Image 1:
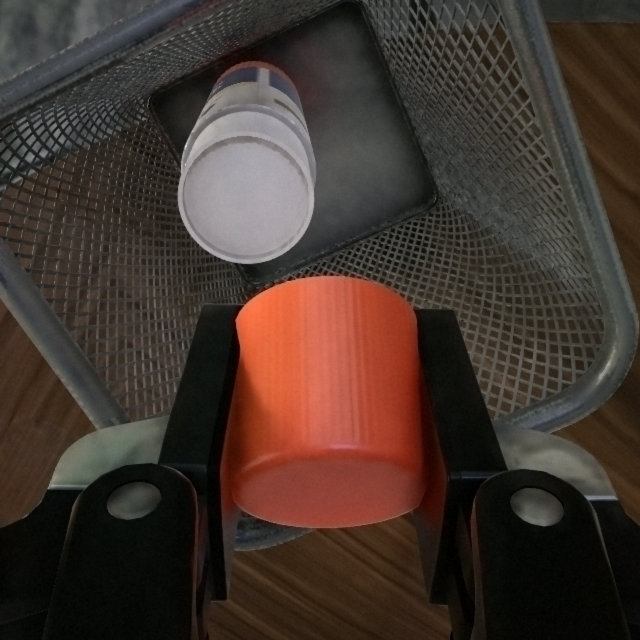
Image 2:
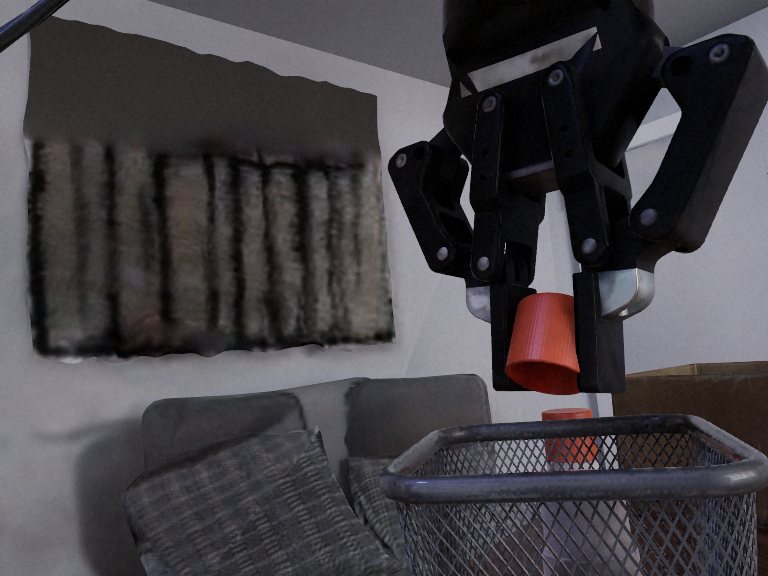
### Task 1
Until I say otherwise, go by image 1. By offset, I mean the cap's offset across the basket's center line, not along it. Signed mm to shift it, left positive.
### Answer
1 mm
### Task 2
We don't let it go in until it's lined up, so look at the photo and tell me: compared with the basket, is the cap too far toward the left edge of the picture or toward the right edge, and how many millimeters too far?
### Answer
Toward the right edge, 1 mm
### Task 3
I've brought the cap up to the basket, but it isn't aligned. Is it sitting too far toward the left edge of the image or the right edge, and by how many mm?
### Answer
The right edge, 1 mm
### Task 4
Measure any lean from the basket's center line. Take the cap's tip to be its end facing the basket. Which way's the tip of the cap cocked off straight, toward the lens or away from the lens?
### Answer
Toward
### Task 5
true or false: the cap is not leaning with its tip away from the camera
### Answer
true
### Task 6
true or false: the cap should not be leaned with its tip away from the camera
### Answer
false
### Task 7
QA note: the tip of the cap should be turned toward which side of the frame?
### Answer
Left
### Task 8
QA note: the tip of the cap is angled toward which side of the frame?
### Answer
Right
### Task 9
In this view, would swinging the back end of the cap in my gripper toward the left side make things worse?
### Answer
Yes
